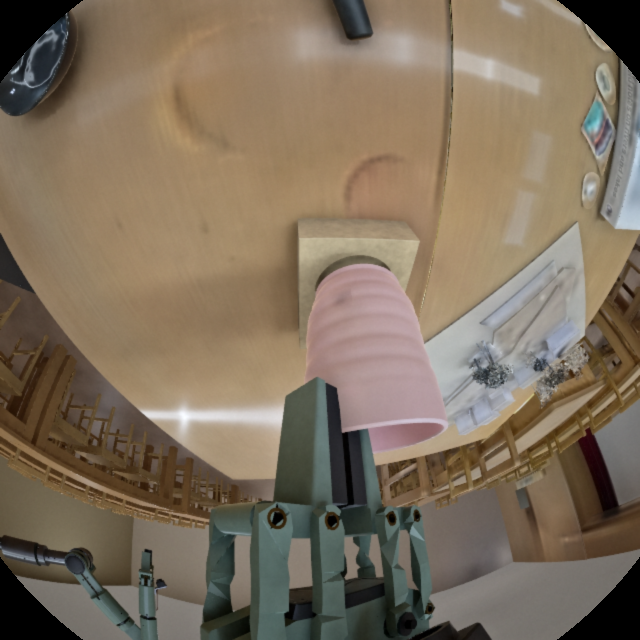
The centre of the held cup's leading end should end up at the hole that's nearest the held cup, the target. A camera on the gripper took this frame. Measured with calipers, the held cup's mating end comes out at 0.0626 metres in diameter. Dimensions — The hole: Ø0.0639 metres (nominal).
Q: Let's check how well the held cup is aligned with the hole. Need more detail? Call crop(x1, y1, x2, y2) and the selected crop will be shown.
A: crop(210, 180, 510, 480)
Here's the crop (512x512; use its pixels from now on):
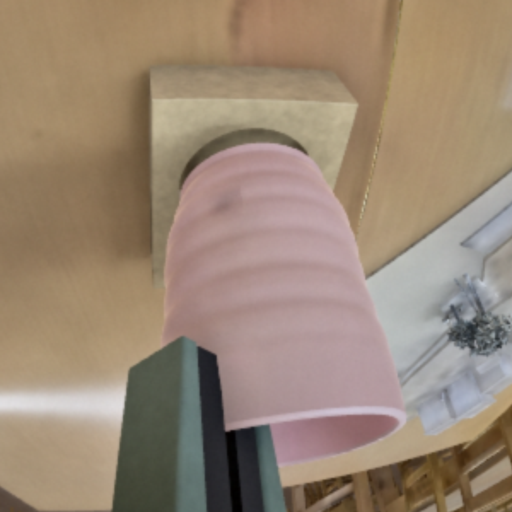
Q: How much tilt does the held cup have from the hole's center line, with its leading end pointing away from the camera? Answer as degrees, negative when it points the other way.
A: -7
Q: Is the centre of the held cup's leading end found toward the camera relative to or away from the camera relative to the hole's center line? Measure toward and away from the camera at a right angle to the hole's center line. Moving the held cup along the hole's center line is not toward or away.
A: Toward
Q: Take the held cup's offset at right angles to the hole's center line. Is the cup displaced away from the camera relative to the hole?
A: No
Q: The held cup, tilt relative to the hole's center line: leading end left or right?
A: Right
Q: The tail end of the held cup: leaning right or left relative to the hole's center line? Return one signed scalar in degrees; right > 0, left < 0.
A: -5
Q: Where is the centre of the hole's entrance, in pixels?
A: (247, 186)
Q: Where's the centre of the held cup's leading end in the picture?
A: (252, 194)
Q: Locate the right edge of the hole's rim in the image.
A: (313, 167)
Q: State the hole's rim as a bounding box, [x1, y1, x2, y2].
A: [179, 128, 313, 235]
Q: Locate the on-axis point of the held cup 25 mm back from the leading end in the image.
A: (261, 243)
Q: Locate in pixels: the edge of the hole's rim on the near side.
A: (230, 132)
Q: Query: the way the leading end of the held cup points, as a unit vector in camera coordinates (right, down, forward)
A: [-0.05, -0.80, 0.60]
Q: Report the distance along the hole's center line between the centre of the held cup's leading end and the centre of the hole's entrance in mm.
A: 21 mm
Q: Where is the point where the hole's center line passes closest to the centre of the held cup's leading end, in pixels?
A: (256, 217)
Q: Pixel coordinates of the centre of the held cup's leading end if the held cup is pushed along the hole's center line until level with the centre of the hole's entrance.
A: (243, 164)
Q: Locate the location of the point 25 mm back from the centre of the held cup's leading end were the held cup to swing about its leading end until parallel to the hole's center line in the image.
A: (265, 237)
